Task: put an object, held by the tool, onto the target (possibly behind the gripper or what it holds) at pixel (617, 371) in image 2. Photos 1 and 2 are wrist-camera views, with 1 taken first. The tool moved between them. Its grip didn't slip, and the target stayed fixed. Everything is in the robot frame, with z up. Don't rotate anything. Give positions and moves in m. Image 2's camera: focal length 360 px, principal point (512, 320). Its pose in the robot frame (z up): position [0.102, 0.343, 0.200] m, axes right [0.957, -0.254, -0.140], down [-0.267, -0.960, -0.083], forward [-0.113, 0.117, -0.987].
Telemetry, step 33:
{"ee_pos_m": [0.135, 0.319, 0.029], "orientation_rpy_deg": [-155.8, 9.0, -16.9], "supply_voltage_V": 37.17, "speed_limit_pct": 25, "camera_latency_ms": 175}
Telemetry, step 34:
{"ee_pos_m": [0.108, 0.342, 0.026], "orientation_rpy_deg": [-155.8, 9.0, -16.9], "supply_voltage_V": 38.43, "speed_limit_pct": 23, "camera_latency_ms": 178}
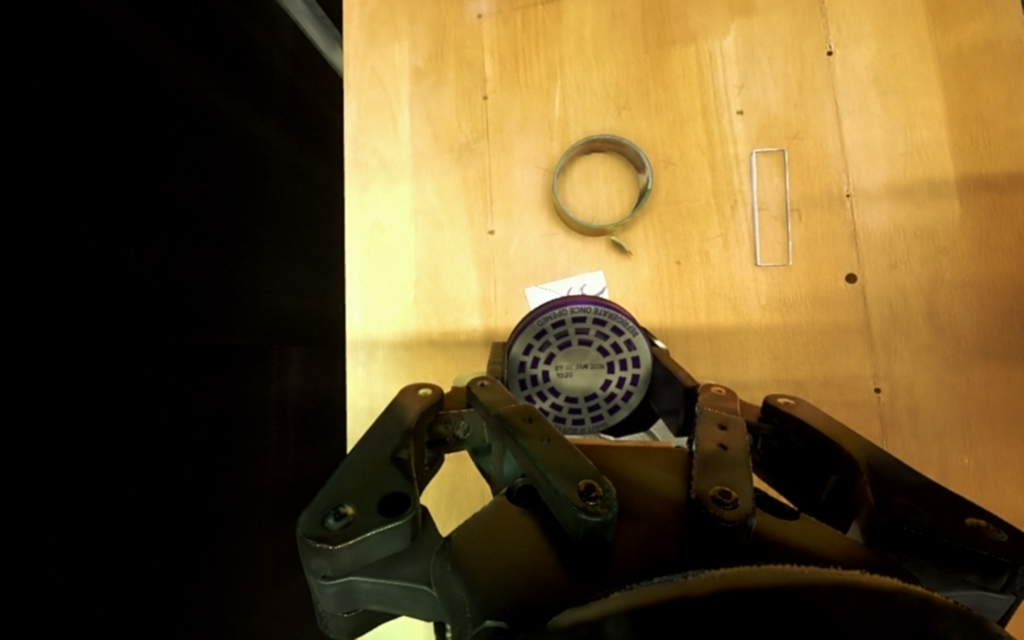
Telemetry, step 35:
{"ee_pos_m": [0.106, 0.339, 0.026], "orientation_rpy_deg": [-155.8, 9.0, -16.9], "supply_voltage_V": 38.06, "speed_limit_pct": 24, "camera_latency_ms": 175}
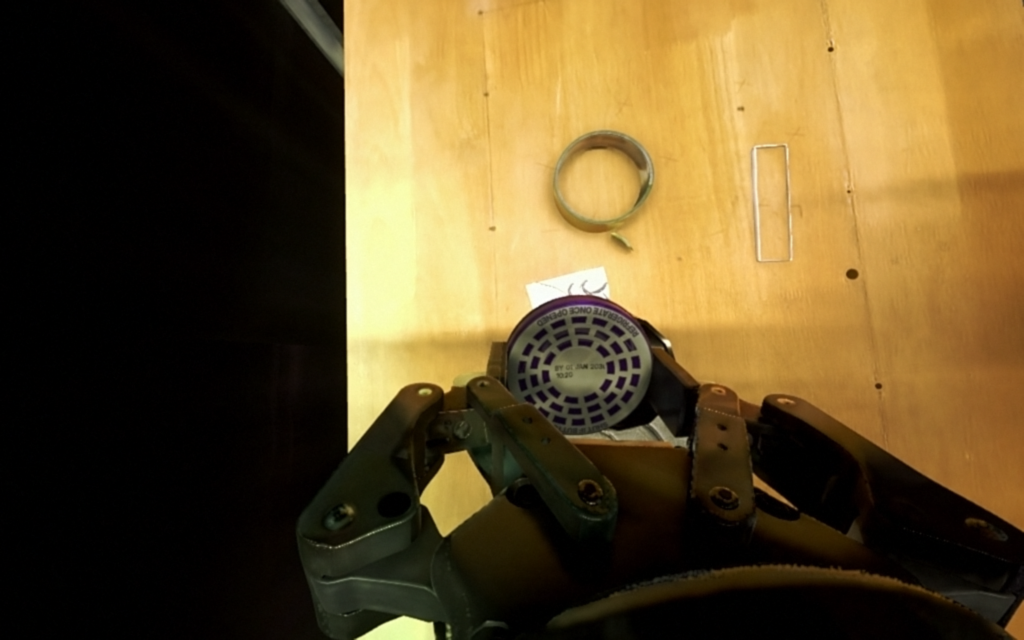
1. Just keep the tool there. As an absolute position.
[0.106, 0.339, 0.026]

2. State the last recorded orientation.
[-155.8, 9.0, -16.9]

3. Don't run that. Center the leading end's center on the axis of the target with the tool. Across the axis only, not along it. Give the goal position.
[0.126, 0.329, 0.026]
